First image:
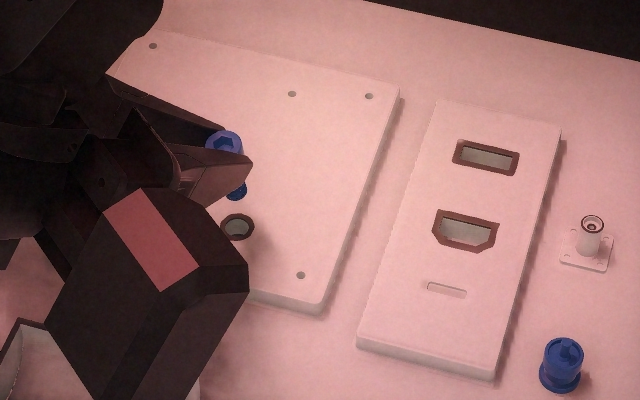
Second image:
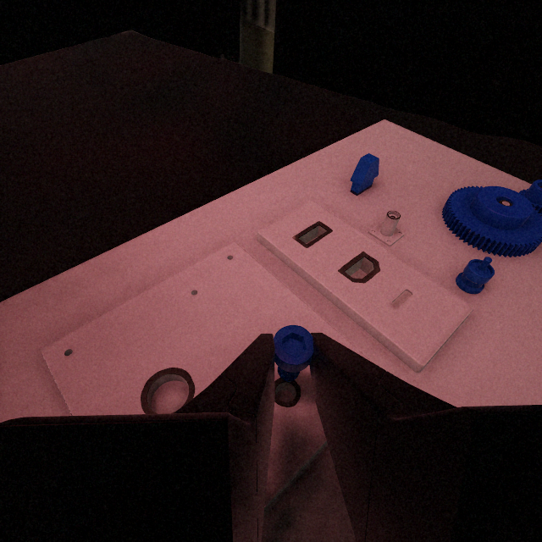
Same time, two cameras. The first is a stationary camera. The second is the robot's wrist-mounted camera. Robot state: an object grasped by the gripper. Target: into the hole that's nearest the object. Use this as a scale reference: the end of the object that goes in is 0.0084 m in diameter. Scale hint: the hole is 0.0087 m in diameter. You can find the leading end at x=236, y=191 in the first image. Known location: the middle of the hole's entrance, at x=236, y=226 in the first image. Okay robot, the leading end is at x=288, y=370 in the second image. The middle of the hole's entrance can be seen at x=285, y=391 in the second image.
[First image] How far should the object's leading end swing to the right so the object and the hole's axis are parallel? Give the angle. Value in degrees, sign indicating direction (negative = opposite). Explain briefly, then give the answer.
Leading end at x=236, y=191
20 mm back along its center line: x=226, y=158
If it were straight, that would be at x=234, y=156
The difference has a component of 7.7 px to the left
At about 2.87 px/mm, that's 7.7 / 2.87 = 2.7 mm
Its top leans asin(2.7 / 20) = 8° that way, so its leading end points to the right
So: -8
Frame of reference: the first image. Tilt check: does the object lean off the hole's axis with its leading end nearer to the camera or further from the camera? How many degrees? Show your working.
If it were straight, the object would be seen about 39° from end-on
It's seen about 36° from end-on
Its top leans 39 - 36 = 3° nearer to the camera, so its leading end points further from the camera
So: further, 3°
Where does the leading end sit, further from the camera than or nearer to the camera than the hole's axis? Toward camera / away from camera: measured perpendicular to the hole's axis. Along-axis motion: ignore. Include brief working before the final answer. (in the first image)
The first image: leading end at x=236, y=191, hole at x=236, y=226
The second image: leading end at x=288, y=370, hole at x=285, y=391
Let g be the gap along the axis, d the offset away from the first image's camera, and s the offset to the right in the first image
s ≈ 0.3 mm
In the first image it looks 12.6 mm out along the axis: 0.61 g + 0.79 d = 12.6
In the second image it looks -0.5 mm across the axis (right is positive): -0.96 d + 0.27 s = -0.5
Solving: g = 19.9 mm, d = 0.6 mm
So: further
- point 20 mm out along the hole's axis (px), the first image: x=235, y=193
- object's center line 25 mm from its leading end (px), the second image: x=293, y=347
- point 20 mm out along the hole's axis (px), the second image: x=289, y=371
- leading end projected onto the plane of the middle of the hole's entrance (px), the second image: x=284, y=390
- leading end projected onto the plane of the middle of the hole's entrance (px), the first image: x=237, y=225
